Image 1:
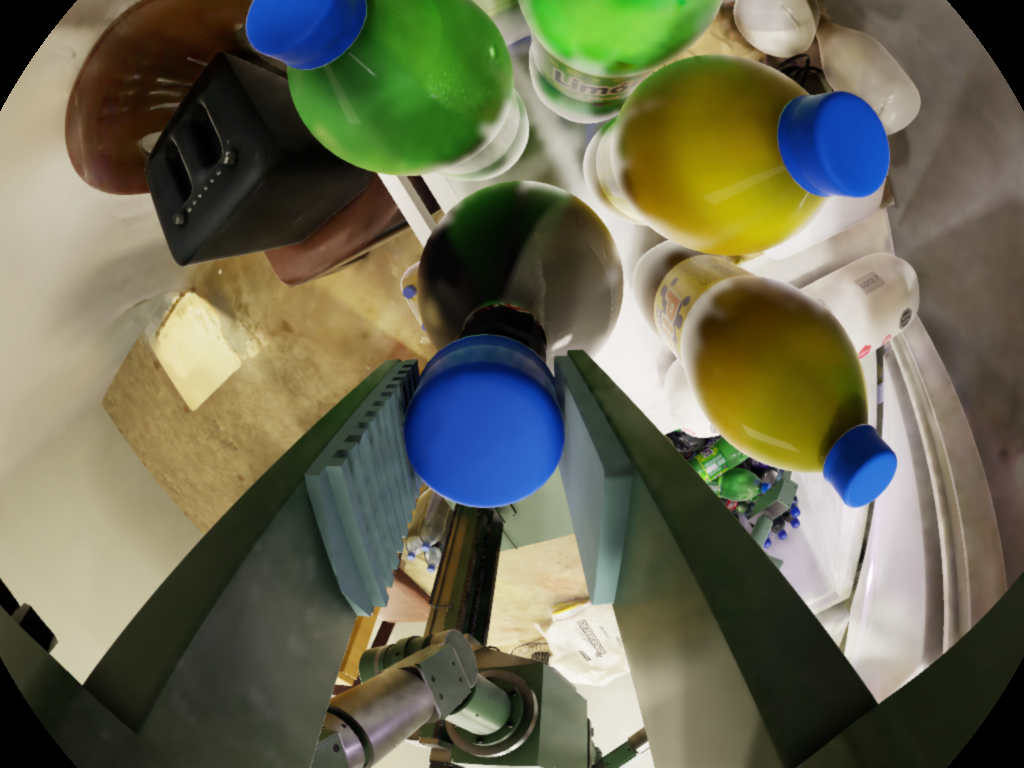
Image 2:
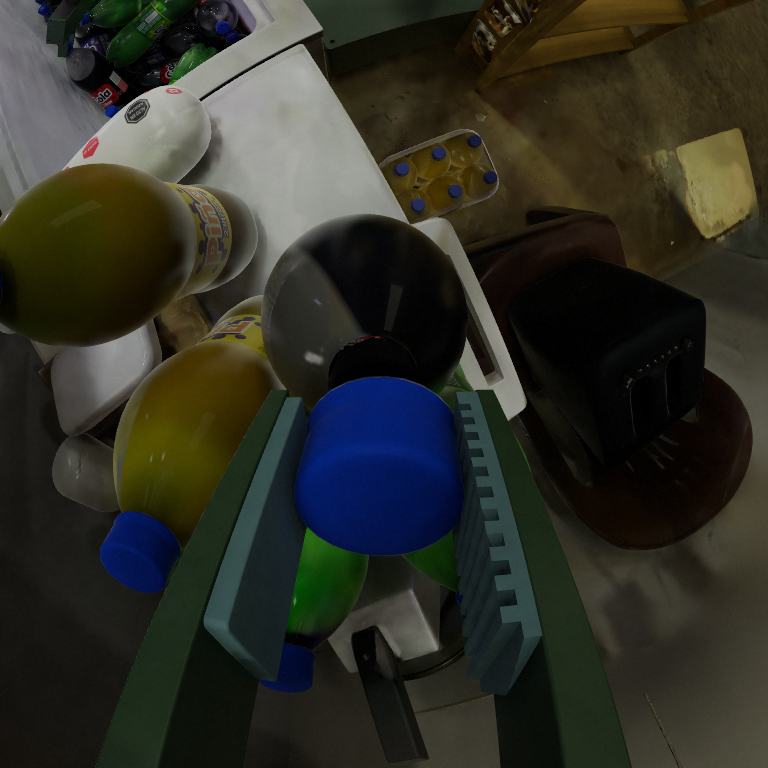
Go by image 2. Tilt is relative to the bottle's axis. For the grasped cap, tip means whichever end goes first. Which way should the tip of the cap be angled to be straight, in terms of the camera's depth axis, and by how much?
Away from the camera, 8°
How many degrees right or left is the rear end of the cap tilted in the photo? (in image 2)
7° left.
